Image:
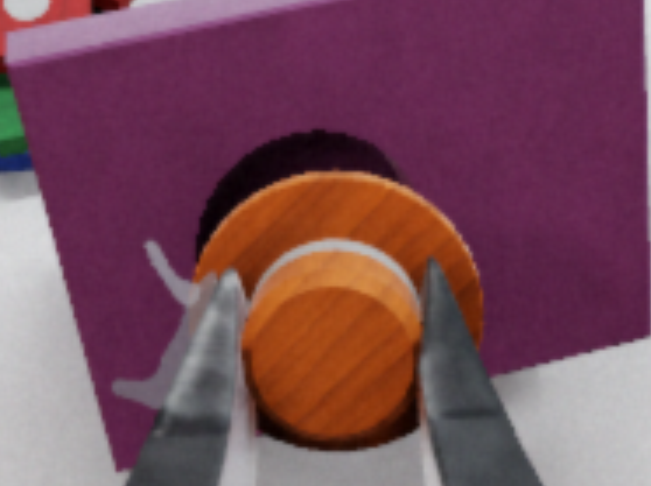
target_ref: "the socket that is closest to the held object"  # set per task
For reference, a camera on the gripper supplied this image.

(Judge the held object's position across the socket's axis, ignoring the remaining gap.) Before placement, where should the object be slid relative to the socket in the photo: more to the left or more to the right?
It should be slid more to the right.

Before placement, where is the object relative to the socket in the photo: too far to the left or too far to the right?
It's too far to the left.

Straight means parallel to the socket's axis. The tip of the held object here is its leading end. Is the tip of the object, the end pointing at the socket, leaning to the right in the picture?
Yes

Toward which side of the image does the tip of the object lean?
Right

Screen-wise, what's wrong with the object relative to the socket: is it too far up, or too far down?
It's too far up on the screen.

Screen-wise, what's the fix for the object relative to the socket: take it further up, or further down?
Take it further down on the screen.

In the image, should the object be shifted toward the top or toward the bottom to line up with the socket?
Toward the bottom
